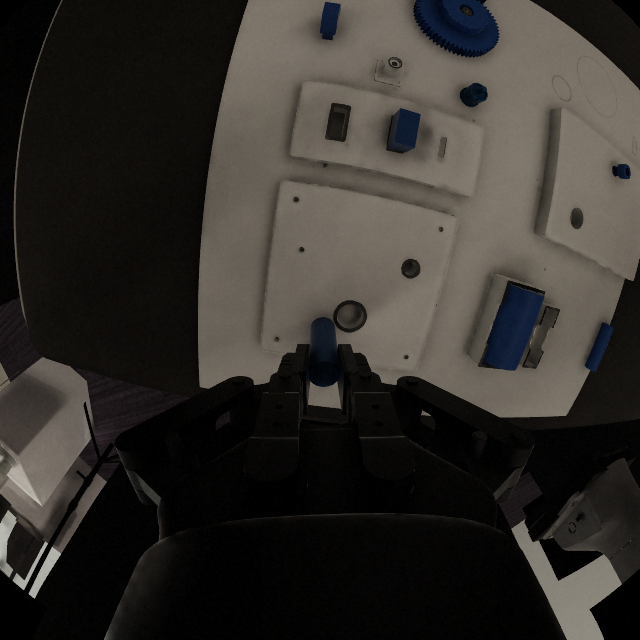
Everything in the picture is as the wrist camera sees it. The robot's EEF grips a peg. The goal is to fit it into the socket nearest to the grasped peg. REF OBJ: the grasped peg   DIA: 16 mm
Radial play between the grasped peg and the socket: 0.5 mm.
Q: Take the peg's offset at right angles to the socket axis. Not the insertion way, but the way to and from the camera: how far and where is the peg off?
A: 4.0 mm too far from the camera
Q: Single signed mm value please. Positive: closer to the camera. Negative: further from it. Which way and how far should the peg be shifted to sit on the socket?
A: 4.0
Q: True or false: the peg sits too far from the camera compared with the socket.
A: True
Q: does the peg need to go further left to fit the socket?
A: no
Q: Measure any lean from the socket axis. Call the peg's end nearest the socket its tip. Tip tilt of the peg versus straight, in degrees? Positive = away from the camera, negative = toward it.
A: -5°
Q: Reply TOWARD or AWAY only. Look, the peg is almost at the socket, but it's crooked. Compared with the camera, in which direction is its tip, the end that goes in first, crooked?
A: TOWARD
